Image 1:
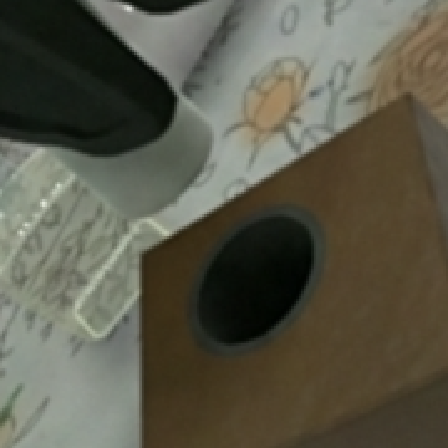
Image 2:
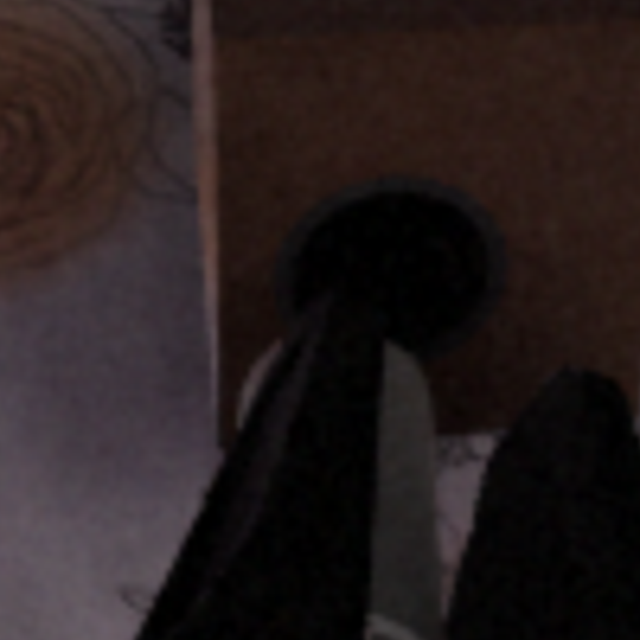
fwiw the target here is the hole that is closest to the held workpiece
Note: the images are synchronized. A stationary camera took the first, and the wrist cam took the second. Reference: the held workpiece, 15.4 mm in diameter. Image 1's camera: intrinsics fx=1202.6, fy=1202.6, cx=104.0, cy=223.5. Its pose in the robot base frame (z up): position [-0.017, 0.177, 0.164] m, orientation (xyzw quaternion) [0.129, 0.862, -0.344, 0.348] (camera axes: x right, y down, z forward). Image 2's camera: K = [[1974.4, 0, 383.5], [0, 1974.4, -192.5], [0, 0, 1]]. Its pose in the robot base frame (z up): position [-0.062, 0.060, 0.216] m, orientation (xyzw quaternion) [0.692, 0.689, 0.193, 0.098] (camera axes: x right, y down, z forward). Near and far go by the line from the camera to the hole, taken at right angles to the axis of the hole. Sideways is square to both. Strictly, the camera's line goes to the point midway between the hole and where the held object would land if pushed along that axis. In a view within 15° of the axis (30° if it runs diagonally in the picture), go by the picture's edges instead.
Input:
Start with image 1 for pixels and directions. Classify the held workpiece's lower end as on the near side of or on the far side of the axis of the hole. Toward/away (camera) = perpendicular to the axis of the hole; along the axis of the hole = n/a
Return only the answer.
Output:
far side
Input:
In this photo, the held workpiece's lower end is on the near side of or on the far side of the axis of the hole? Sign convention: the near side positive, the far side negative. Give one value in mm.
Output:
-6
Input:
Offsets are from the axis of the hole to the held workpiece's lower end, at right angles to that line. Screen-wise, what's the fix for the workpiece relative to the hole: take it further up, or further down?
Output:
Take it further down on the screen.
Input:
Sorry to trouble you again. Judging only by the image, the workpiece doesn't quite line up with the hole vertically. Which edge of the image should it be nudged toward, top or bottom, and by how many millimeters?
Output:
Bottom, 4 mm
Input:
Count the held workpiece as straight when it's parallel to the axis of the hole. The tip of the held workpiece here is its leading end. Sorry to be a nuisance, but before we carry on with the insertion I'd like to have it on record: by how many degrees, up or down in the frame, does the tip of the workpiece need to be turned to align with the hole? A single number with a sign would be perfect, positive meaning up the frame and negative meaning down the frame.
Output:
+4.0°
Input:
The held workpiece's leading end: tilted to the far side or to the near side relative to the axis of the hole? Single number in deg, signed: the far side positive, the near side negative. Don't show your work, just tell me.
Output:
-4.8
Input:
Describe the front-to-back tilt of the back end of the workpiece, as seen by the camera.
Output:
Leaning away from the camera
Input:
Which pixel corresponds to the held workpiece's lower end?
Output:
(166, 170)
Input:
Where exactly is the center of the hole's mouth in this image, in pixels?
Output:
(253, 278)
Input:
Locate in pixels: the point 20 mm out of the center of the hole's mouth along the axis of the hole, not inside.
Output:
(142, 193)
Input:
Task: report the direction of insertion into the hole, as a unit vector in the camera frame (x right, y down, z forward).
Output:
[0.69, 0.50, 0.52]
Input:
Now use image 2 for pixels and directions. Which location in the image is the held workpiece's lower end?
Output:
(335, 399)
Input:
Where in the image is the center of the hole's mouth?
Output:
(391, 275)
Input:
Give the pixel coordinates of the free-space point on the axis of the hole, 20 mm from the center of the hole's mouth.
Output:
(424, 429)
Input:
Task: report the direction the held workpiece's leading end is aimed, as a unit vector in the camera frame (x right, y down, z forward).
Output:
[-0.02, -0.39, 0.92]
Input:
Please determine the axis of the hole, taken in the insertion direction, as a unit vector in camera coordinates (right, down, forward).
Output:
[-0.13, -0.40, 0.91]
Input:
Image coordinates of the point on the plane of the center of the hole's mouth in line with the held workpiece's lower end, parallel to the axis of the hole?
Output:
(316, 279)
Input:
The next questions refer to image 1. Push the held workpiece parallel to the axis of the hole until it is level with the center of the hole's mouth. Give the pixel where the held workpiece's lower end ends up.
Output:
(250, 237)
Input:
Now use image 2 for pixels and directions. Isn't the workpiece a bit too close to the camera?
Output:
Yes
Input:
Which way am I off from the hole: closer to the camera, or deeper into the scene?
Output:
Closer to the camera.
